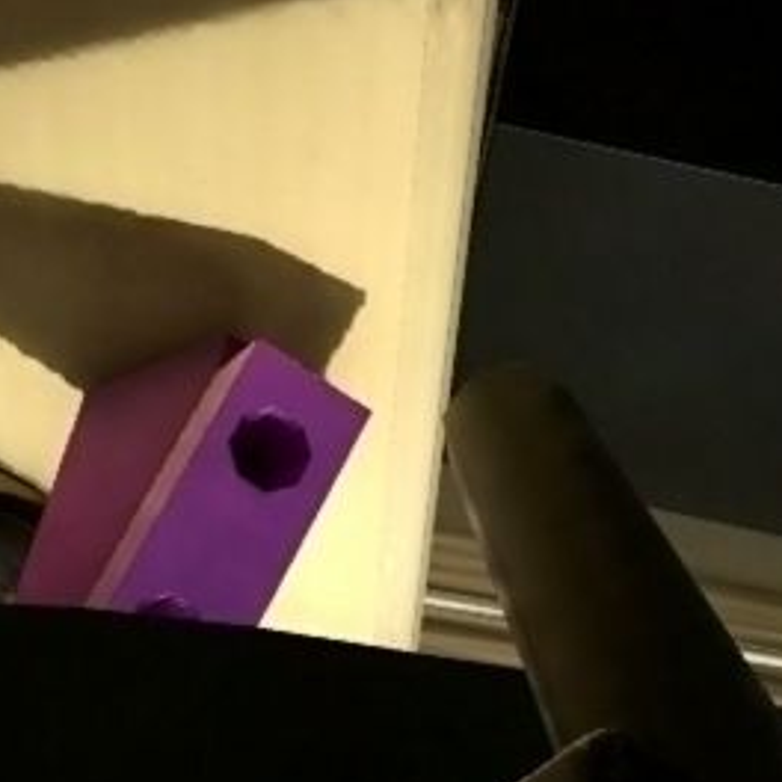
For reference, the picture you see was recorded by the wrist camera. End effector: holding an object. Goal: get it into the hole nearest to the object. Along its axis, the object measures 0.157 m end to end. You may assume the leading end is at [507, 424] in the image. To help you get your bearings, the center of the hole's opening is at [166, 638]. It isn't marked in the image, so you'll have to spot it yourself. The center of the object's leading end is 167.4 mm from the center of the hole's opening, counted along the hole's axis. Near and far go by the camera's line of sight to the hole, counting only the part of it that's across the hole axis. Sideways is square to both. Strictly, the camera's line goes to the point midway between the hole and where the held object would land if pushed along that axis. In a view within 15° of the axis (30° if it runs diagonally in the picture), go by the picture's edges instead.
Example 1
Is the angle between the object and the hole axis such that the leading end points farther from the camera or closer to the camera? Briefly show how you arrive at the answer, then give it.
Leading end at [507, 424]
50 mm back along its center line: [592, 593]
If it were straight, that would be at [765, 292]
The difference has a component of 230.0 px closer to the camera
At about 10.41 px/mm, that's 230.0 / 10.41 = 22.1 mm
Its back end leans asin(22.1 / 50) = 26° that way, so its leading end points farther from the camera
Final answer: Farther
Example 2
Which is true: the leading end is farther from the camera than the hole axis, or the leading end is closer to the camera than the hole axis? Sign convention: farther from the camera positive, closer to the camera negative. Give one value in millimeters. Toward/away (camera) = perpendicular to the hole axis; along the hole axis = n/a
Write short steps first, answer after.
Leading end at [507, 424], hole at [166, 638]
Gap along the axis ≈ 167.4 mm
Pushed straight in, it lands at [130, 617]
Its miss has a component of 23.1 px closer to the camera
Scale that way ≈ 5.14 px/mm
Offset = 23.1 / 5.14 = 4.5 mm
Final answer: -4.5
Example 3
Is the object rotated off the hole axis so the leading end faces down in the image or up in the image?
Up
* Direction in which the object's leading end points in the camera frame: [-0.08, -0.34, 0.94]
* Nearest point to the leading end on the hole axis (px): [567, 464]
